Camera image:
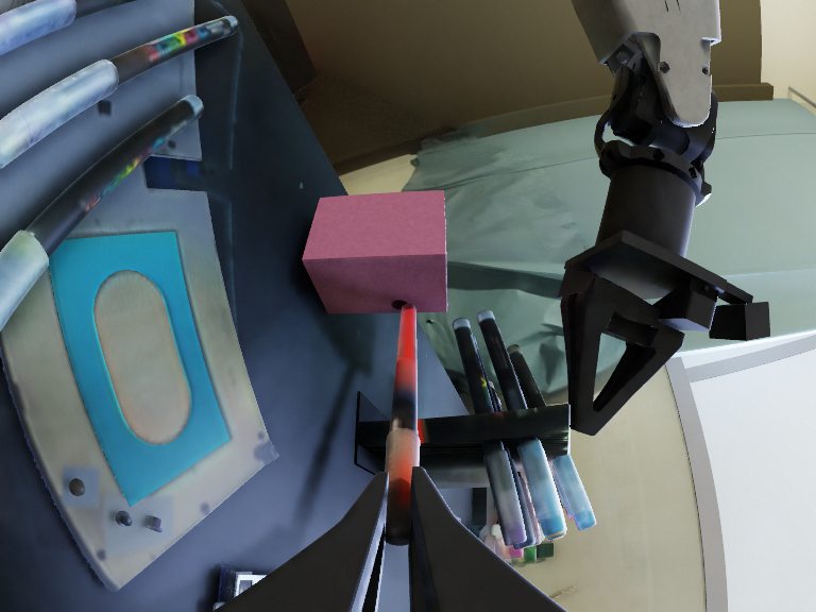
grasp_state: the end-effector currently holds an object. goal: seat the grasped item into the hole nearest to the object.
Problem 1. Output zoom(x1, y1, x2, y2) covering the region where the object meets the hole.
zoom(380, 260, 490, 370)
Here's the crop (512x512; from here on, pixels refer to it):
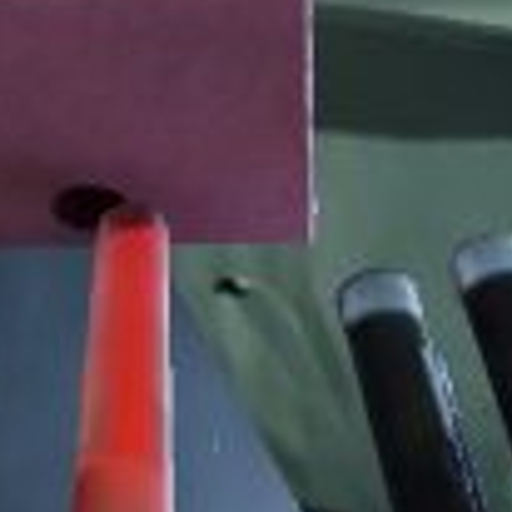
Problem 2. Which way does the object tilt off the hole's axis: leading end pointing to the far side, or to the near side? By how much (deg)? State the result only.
Far side, 27 degrees
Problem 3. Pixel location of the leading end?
(132, 224)
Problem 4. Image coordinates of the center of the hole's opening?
(90, 208)
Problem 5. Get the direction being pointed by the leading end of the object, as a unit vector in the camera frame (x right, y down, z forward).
[0.02, -0.49, 0.87]
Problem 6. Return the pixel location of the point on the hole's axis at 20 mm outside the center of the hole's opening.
(80, 362)
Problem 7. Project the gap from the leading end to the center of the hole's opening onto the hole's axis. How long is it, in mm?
1.5 mm
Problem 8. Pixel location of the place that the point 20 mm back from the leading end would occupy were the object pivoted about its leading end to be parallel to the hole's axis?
(124, 379)
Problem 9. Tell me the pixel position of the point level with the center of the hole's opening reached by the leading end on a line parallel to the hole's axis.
(133, 212)
